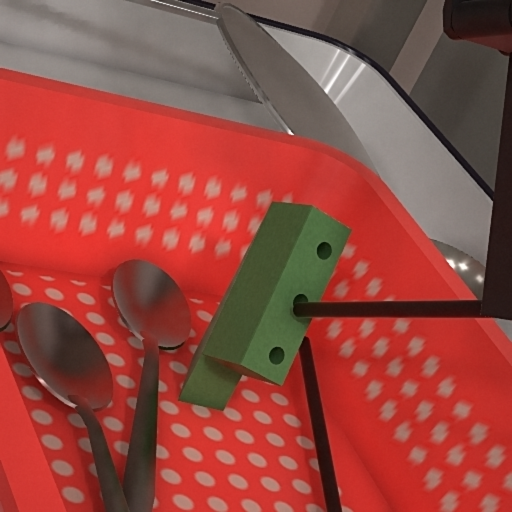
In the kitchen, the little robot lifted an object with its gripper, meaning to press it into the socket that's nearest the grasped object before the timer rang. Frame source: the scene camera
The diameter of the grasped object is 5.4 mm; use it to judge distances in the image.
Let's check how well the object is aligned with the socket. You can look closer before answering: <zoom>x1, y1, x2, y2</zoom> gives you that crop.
<zoom>250, 270, 350, 370</zoom>
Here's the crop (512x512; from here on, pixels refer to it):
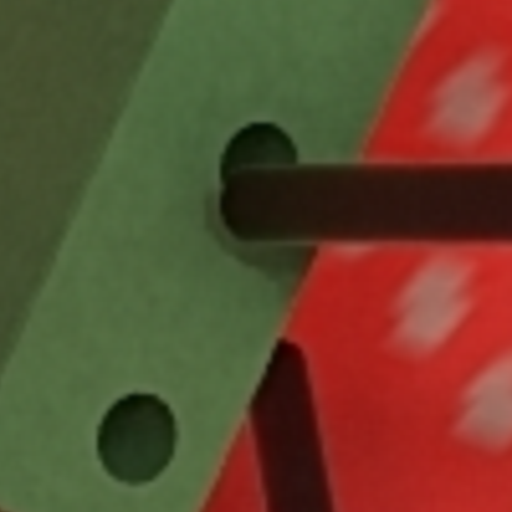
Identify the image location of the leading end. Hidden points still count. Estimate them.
(251, 204)
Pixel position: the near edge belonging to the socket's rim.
(221, 160)
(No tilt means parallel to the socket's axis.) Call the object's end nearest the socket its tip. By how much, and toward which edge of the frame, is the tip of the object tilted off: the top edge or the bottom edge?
7° toward the bottom edge
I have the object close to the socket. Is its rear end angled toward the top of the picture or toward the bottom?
Top
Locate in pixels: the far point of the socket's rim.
(297, 176)
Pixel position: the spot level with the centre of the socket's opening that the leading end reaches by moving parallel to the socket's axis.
(228, 199)
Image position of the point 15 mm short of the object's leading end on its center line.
(377, 203)
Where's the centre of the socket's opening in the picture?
(259, 168)
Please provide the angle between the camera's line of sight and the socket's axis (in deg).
33
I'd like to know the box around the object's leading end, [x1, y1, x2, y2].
[218, 164, 284, 243]
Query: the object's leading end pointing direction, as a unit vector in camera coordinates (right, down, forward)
[-0.53, 0.03, 0.85]
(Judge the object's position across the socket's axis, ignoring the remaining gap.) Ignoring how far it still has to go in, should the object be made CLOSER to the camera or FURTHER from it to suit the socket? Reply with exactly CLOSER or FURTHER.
FURTHER
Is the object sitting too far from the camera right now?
No
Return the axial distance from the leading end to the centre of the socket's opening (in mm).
2.8
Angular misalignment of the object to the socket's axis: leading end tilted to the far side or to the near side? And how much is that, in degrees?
0°
